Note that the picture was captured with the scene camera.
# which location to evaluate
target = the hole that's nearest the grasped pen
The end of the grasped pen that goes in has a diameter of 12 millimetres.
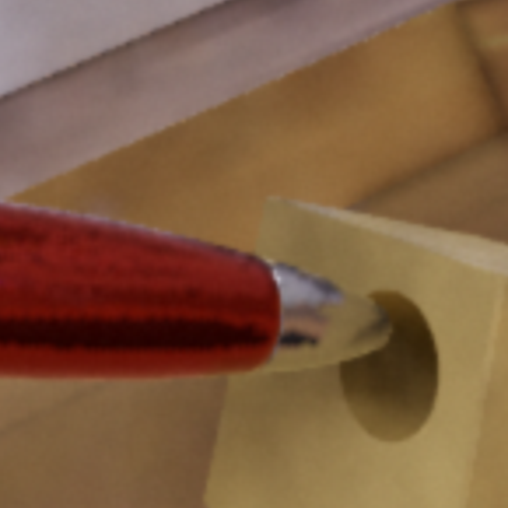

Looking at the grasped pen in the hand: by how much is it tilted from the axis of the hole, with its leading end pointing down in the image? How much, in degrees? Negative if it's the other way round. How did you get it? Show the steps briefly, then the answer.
Leading end at [379, 326]
30 mm back along its center line: [98, 297]
If it were straight, that would be at [97, 289]
The difference has a component of 8.3 px down in the image
At about 12.68 px/mm, that's 8.3 / 12.68 = 0.7 mm
Its rear end leans asin(0.7 / 30) = 1° that way, so its leading end points up in the image
Answer: -1

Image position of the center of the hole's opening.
[385, 363]

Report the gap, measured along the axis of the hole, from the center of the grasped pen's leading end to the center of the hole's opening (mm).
1.2 mm

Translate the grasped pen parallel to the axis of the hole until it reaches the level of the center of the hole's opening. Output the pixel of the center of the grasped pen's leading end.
[389, 327]
